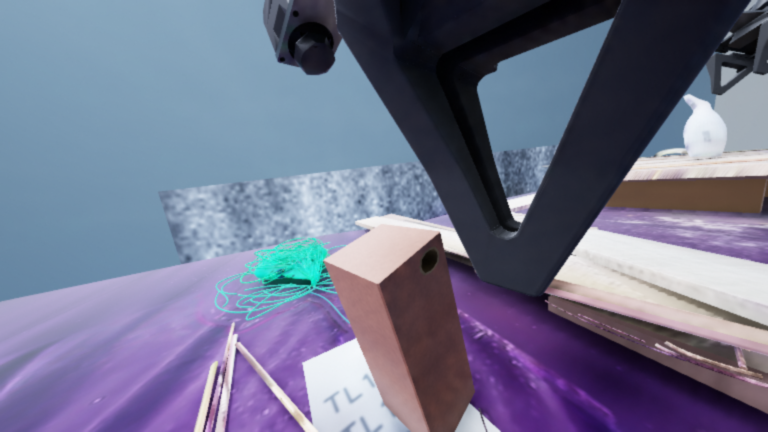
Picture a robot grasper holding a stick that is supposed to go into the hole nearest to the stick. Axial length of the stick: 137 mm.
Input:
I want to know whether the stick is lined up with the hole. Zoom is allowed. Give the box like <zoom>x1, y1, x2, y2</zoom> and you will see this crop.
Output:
<zoom>380, 110, 640, 370</zoom>
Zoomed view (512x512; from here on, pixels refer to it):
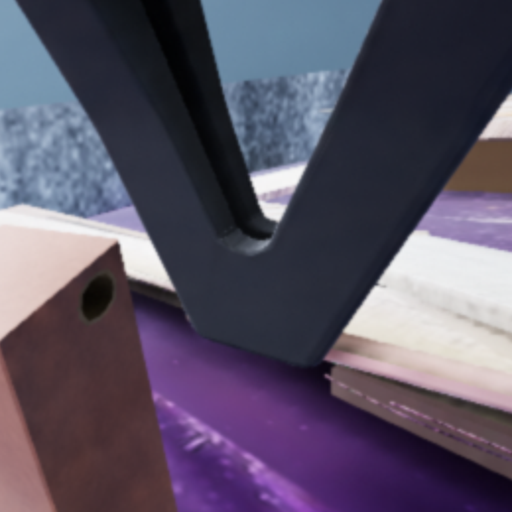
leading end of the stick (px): (193, 308)
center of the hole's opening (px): (98, 296)
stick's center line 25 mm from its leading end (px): (422, 368)
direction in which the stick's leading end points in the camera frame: [-0.70, -0.10, 0.71]
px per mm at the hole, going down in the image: 5.6
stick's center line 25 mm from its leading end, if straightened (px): (422, 361)
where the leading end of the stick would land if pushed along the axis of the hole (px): (95, 286)
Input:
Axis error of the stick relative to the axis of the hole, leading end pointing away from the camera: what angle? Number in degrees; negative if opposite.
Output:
-3
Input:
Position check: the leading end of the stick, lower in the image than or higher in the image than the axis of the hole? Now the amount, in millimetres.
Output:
higher, 2 mm
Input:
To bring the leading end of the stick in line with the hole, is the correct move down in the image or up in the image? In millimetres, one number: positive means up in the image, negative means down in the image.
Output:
-2
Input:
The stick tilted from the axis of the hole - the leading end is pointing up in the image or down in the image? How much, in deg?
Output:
up, 2°
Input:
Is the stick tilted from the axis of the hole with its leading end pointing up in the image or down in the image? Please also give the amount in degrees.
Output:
up, 2°
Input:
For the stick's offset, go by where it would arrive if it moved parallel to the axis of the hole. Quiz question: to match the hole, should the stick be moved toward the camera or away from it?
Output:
Away from it
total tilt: 3°
